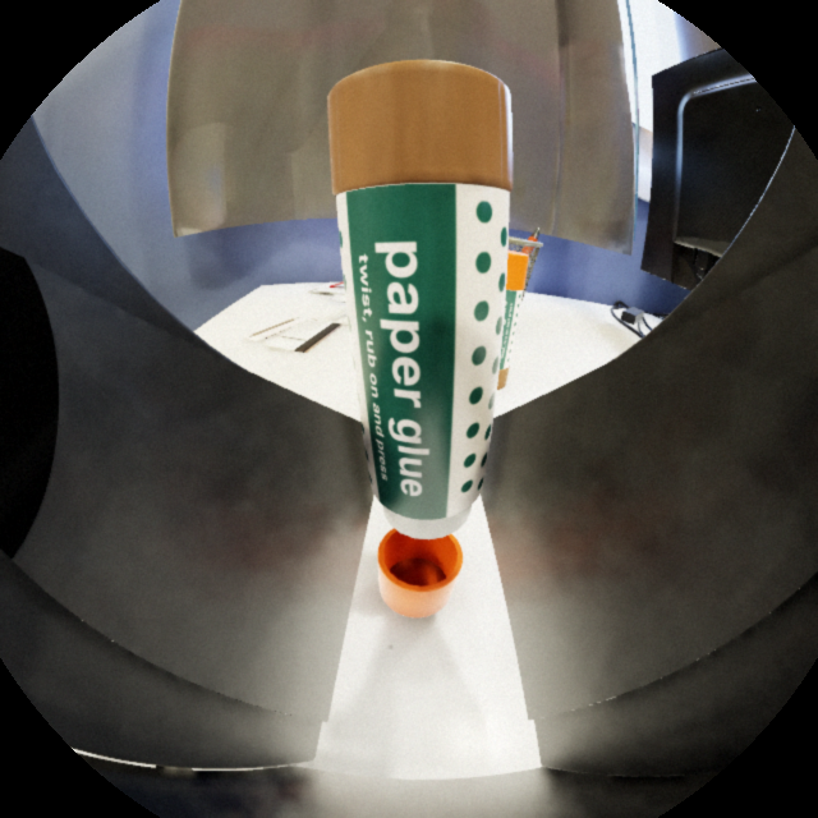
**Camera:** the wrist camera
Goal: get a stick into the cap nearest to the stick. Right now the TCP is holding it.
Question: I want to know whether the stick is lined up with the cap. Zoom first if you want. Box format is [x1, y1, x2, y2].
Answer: [160, 180, 670, 690]
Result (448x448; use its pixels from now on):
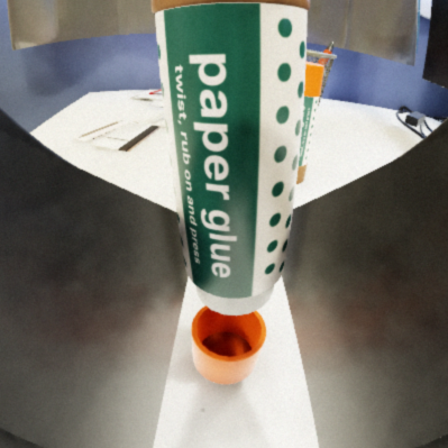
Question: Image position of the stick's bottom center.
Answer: [234, 283]
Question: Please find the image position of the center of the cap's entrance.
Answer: [229, 328]
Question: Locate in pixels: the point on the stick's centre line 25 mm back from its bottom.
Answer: [234, 216]
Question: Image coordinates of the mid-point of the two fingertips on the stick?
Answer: [231, 230]
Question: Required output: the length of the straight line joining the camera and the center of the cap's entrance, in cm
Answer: 11.3 cm
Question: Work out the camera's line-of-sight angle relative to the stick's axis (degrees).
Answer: 40
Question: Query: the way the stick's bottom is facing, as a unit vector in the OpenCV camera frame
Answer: [0.04, 0.83, 0.55]
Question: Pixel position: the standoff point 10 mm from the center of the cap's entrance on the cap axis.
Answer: [231, 313]
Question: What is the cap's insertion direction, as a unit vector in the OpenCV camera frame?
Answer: [-0.05, 0.84, 0.55]
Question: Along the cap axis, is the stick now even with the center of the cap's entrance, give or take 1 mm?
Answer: no
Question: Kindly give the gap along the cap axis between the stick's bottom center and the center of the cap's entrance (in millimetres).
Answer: 29.3
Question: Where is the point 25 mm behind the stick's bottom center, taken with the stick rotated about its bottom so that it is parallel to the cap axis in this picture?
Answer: [243, 216]
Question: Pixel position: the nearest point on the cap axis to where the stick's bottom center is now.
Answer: [235, 278]
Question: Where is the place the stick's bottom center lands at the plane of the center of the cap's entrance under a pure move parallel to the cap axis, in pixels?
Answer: [228, 332]
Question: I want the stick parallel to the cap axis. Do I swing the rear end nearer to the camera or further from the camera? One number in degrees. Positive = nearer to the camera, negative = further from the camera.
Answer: -1
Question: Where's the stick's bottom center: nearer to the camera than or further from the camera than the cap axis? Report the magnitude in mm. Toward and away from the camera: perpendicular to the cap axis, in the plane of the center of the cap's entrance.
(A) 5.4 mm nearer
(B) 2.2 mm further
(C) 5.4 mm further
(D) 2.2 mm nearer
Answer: D
